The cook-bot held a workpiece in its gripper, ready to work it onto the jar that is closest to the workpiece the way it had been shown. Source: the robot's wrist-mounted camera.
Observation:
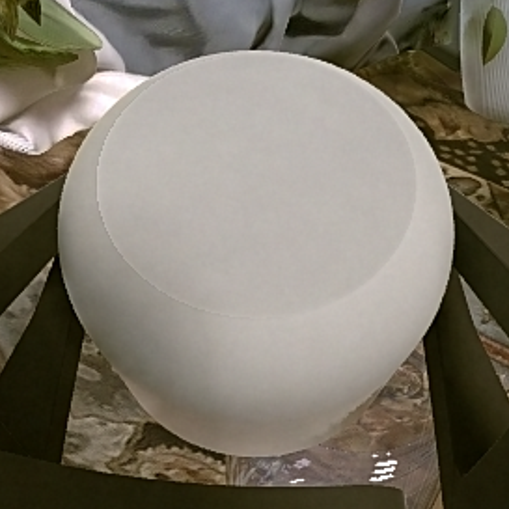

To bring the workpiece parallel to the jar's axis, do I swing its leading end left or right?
Right

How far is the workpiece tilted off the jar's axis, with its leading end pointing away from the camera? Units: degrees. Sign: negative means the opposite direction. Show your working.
If it were straight, the workpiece would be seen about 44° from end-on
It's seen about 19° from end-on
Its tail end leans 44 - 19 = 25° toward the camera, so its leading end points away from the camera
=> 25

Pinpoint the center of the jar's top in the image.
[358, 368]

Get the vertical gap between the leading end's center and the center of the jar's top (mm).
18.0

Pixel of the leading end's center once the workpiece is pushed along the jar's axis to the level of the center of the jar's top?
[253, 362]

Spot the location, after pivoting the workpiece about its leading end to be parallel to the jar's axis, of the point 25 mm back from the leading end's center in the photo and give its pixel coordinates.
[257, 239]
